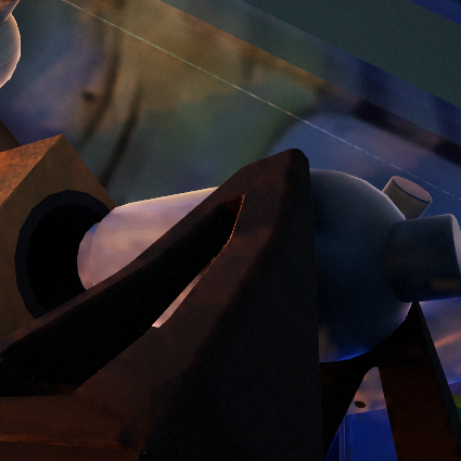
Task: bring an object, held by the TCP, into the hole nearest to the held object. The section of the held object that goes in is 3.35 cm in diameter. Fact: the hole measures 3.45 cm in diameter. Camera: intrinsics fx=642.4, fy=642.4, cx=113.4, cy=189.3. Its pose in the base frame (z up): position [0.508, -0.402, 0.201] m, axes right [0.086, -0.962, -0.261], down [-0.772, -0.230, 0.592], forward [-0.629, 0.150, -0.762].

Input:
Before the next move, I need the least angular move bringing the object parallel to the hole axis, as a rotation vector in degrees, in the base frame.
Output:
[3, 3, 0]
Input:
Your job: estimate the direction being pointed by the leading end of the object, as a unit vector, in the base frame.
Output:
[-0.59, 0.72, -0.36]
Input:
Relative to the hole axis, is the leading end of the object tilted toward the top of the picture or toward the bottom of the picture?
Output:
Up
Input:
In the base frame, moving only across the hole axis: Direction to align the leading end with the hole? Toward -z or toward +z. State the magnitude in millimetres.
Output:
-z, 0.3 mm
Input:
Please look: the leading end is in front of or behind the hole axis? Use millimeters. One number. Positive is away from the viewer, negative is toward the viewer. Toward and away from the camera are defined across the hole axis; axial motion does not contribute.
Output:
-0.3
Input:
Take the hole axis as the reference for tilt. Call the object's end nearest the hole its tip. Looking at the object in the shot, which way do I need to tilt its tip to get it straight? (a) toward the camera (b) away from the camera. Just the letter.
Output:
a
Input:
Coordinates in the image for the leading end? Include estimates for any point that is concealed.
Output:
(109, 260)
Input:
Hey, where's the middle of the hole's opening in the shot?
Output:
(76, 262)
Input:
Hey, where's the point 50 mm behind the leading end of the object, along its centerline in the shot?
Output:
(263, 263)
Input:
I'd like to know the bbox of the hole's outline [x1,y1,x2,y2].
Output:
[26, 203, 119, 323]
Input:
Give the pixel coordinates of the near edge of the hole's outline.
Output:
(26, 266)
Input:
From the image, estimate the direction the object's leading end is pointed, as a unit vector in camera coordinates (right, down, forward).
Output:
[-0.65, 0.07, 0.76]
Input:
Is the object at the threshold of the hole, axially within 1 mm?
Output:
No
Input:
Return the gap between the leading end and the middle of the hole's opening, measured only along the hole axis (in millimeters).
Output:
14.4 mm
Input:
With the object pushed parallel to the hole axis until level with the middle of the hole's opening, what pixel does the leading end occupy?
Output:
(75, 263)
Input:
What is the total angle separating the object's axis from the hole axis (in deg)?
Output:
4°
